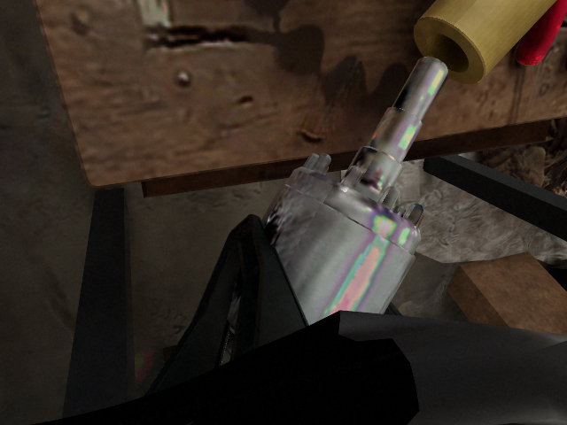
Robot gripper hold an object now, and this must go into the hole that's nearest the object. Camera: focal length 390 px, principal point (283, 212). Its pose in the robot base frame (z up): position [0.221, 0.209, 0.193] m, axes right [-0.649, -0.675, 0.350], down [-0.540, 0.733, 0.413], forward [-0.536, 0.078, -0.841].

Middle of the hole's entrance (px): (446, 53)
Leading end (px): (434, 64)
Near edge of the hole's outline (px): (456, 42)
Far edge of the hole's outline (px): (438, 62)
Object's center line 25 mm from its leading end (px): (399, 126)
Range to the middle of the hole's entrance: 17.0 cm
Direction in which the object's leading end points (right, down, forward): [0.49, -0.87, -0.04]
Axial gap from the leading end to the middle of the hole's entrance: 10.0 mm
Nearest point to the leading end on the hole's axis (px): (428, 73)
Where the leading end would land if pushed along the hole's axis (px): (454, 43)
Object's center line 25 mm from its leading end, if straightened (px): (385, 117)

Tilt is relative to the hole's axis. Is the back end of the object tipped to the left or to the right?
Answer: right

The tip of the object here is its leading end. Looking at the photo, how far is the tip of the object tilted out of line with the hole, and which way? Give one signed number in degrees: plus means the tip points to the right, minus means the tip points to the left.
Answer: -14°

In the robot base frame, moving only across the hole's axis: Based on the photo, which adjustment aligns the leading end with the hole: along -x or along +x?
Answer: -x

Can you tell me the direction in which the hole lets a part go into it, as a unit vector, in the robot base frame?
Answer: [0.00, -1.00, 0.00]

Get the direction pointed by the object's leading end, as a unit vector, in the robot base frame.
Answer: [0.18, -0.97, -0.16]

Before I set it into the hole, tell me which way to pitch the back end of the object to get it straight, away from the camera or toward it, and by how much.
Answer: Away from the camera by 2°

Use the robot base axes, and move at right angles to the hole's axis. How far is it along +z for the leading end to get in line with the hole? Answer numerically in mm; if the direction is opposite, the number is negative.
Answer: -6.9

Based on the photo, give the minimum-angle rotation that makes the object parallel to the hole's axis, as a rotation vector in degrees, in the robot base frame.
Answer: [-9, 0, -10]

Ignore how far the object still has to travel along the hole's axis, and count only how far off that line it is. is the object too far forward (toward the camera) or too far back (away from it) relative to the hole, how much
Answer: too far forward, 8.7 mm
